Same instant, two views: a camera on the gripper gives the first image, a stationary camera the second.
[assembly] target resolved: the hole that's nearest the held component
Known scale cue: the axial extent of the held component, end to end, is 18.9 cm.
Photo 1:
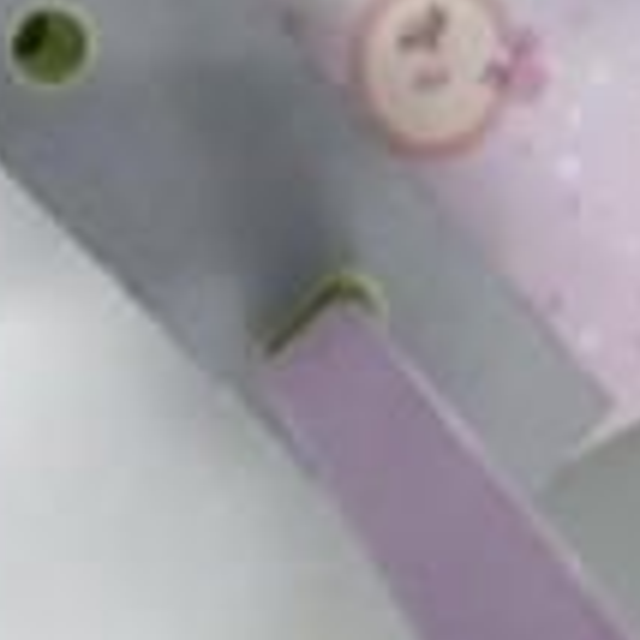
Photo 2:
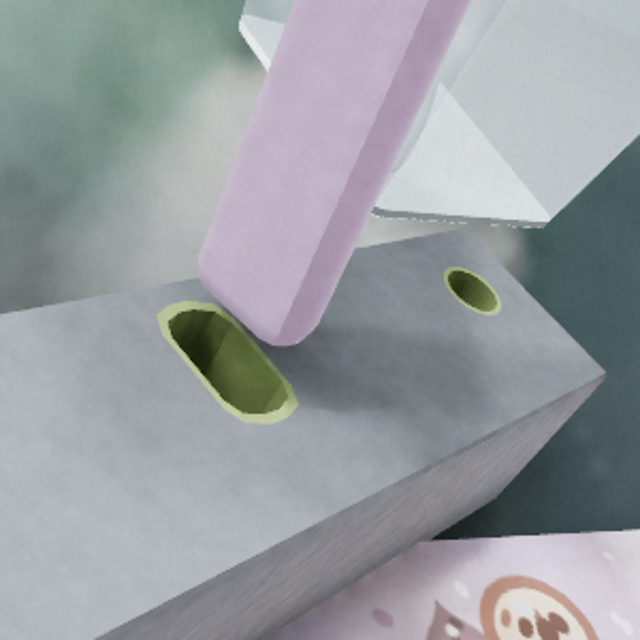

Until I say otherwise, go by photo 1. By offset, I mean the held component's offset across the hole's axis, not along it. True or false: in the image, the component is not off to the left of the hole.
False
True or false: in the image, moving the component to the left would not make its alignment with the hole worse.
False
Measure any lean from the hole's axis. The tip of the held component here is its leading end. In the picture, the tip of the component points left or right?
right
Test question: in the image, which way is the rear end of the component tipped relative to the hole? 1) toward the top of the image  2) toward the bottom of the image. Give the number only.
2
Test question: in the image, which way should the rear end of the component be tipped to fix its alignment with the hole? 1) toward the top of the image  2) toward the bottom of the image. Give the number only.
1
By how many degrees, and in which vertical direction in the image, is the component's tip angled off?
4° up
